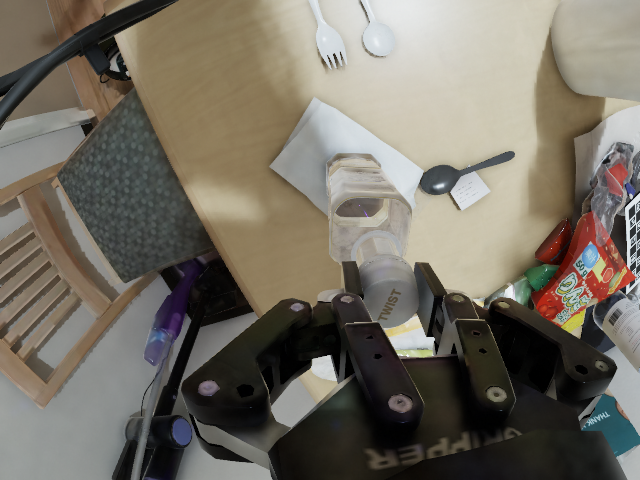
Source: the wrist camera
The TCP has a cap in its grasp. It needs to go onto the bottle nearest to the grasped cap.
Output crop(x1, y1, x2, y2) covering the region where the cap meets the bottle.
crop(310, 220, 420, 330)
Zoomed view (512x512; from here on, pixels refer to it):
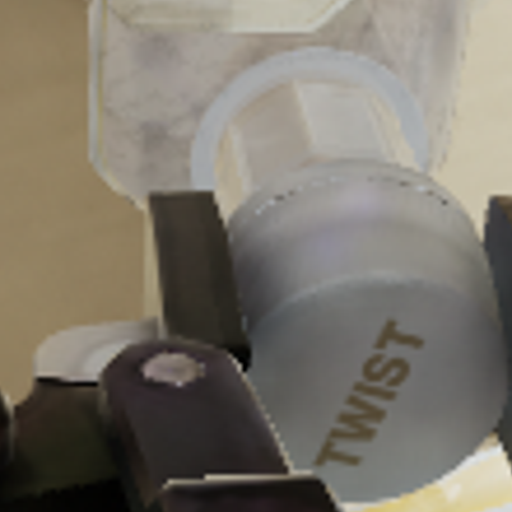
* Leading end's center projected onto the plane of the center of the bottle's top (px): (321,205)
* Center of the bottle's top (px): (331,237)
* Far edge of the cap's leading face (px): (374,391)
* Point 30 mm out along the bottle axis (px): (372,380)
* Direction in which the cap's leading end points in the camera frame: [0.03, -0.44, 0.90]
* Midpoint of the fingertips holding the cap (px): (344,272)
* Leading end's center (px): (343,283)
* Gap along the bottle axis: 17.9 mm

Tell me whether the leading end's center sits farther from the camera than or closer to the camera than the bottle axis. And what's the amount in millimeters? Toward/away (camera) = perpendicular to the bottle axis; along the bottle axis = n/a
4.9 mm closer

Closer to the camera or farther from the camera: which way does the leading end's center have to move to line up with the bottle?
Farther
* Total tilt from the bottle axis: 1 degree
